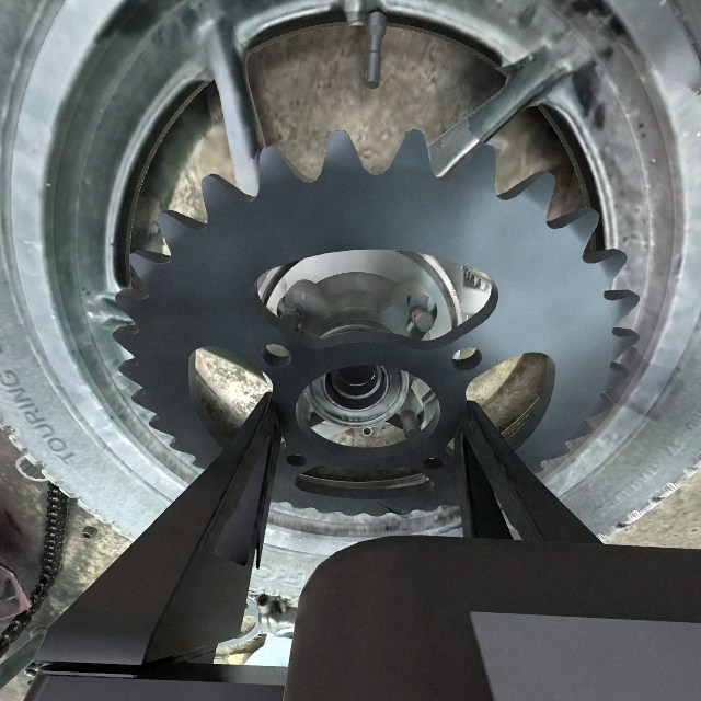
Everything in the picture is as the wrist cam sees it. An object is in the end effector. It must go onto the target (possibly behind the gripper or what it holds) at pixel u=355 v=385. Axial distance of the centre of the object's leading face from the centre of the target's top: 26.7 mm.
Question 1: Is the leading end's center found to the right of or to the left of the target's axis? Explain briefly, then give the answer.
Leading end at (366, 407), target at (355, 385)
Gap along the axis ≈ 26.7 mm
Pushed straight on, it lands at (365, 378)
Its miss has a component of 9.7 px to the right
Scale that way ≈ 1.95 px/mm
Offset = 9.7 / 1.95 = 5.0 mm
Final answer: Right
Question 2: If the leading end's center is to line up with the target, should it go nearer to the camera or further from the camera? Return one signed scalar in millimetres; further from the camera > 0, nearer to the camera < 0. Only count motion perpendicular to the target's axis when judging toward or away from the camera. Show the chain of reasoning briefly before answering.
Leading end at (366, 407), target at (355, 385)
Gap along the axis ≈ 26.7 mm
Pushed straight on, it lands at (365, 378)
Its miss has a component of 6.3 px nearer to the camera
Scale that way ≈ 1.73 px/mm
Offset = 6.3 / 1.73 = 3.6 mm
Final answer: +3.6
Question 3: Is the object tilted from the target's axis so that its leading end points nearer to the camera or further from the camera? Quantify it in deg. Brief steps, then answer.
Leading end at (366, 407)
10 mm back along its center line: (367, 426)
If it were straight, that would be at (367, 421)
The difference has a component of 5.9 px further from the camera
At about 2.08 px/mm, that's 5.9 / 2.08 = 2.8 mm
Its back end leans asin(2.8 / 10) = 16° that way, so its leading end points nearer to the camera
Final answer: 16° nearer
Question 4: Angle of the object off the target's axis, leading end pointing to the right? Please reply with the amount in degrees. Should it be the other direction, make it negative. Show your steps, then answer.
Leading end at (366, 407)
10 mm back along its center line: (367, 426)
If it were straight, that would be at (367, 421)
The difference has a component of 0.4 px to the left
At about 2.5 px/mm, that's 0.4 / 2.5 = 0.2 mm
Its back end leans asin(0.2 / 10) = 1° that way, so its leading end points to the right
Final answer: +1
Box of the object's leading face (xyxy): [123, 132, 628, 508]
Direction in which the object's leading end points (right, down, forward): [0.02, -0.62, 0.78]
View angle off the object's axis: 49°
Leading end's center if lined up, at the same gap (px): (355, 414)
